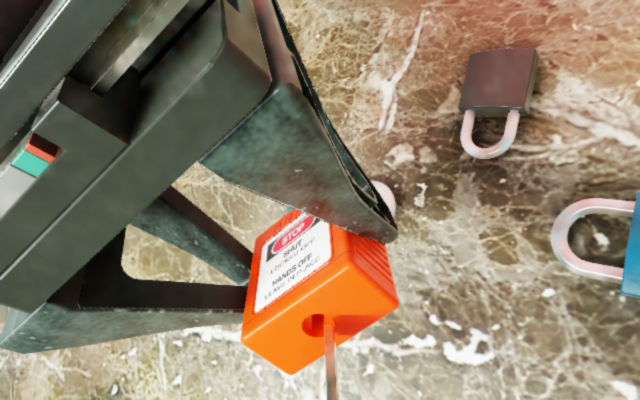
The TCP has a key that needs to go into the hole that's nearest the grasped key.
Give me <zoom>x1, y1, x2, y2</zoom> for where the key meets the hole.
<zoom>270, 260, 410, 400</zoom>
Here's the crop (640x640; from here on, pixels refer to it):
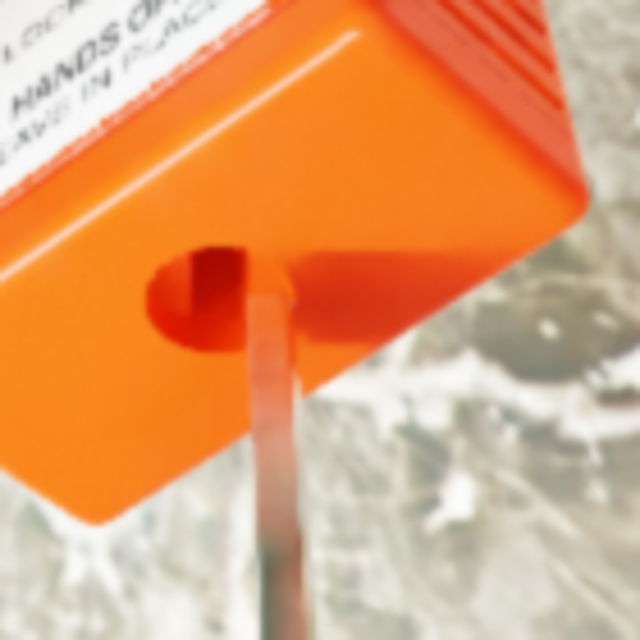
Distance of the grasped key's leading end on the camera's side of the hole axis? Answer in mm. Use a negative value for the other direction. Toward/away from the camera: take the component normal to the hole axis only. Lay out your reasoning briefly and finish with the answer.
Leading end at (271, 306), hole at (219, 300)
Gap along the axis ≈ 1.1 mm
Pushed straight in, it lands at (270, 292)
Its miss has a component of 5.8 px towards the camera
Scale that way ≈ 12.84 px/mm
Offset = 5.8 / 12.84 = 0.5 mm
So: 0.5
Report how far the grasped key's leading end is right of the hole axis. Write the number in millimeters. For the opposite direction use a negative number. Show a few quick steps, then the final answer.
Leading end at (271, 306), hole at (219, 300)
Gap along the axis ≈ 1.1 mm
Pushed straight in, it lands at (270, 292)
Its miss has a component of 51.4 px right
Scale that way ≈ 17.93 px/mm
Offset = 51.4 / 17.93 = 2.9 mm
So: 2.9
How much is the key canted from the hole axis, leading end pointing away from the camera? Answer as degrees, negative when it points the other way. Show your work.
If it were straight, the key would be seen about 46° from end-on
It's seen about 43° from end-on
Its back end leans 46 - 43 = 3° towards the camera, so its leading end points away from the camera
So: 3
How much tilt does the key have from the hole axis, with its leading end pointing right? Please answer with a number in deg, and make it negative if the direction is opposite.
0
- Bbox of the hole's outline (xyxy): [144, 246, 294, 353]
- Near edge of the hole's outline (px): (216, 245)
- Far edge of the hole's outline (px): (222, 353)
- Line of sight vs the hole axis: 46°
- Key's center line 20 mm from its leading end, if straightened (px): (290, 622)
